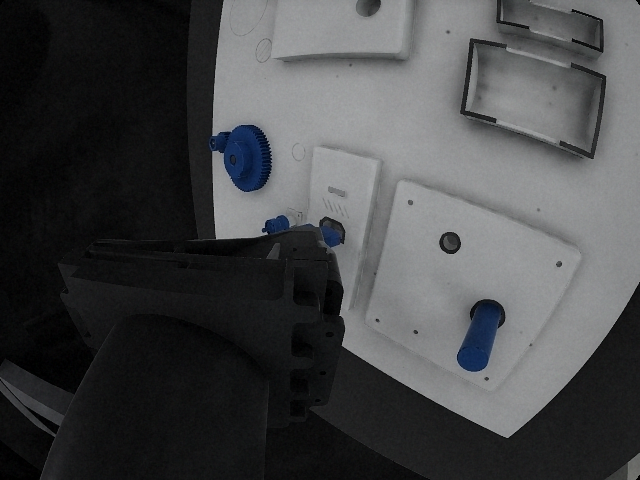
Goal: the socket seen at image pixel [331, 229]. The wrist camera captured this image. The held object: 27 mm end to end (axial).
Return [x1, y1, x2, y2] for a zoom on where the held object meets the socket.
[290, 200, 390, 300]
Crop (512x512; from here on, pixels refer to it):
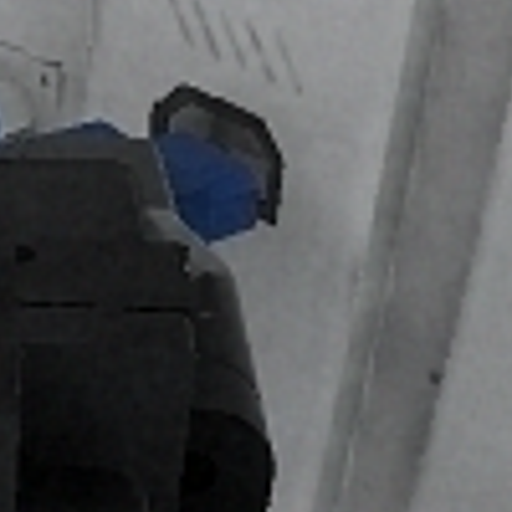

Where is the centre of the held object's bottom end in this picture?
(213, 175)

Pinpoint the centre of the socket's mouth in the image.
(214, 149)

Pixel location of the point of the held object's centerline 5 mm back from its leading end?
(183, 184)

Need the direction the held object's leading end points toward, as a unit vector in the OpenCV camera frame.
[0.76, -0.24, 0.60]

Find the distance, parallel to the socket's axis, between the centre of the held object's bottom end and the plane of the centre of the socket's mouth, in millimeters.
12.9 mm

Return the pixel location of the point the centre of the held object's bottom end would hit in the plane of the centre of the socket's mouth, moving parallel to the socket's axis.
(272, 148)

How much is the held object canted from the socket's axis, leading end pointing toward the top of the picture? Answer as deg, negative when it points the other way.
-6

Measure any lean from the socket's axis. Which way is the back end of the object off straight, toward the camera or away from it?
Away from the camera, by 8°.

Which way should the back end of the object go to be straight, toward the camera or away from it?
Toward the camera, by 8°.

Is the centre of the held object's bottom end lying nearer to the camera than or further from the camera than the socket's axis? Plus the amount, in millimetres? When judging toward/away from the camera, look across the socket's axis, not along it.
nearer, 9.6 mm

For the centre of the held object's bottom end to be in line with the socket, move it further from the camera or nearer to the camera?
further

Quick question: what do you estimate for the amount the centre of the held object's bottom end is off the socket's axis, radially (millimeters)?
10.0 mm
